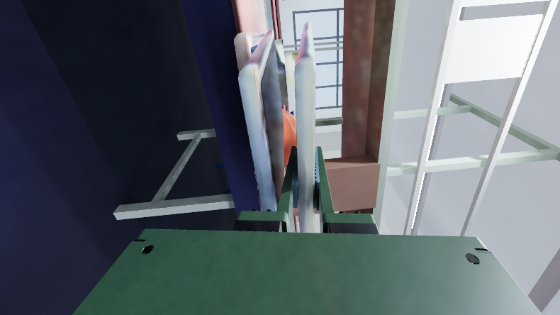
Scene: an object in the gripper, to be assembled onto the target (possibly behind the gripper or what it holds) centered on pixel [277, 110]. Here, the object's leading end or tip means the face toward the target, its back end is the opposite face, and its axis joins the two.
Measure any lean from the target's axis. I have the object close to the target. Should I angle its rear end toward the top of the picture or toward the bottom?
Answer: Top
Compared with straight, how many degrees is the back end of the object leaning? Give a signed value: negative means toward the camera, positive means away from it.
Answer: -5°
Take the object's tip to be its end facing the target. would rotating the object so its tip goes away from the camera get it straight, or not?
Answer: no
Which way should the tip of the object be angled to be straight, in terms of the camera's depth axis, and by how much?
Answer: Toward the camera, 5°
